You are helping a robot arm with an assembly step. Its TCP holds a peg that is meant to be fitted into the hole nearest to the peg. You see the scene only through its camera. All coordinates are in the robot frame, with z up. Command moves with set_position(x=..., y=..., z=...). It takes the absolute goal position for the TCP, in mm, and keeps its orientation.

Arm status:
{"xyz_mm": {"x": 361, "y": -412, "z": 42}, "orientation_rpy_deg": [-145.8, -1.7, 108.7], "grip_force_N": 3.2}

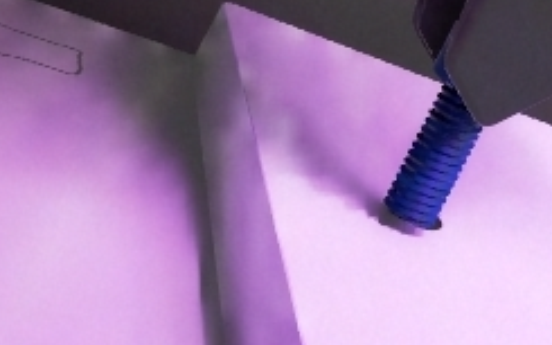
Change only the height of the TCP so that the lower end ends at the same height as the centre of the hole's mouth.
set_position(x=361, y=-412, z=40)
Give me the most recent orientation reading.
[-145.8, -1.7, 108.7]
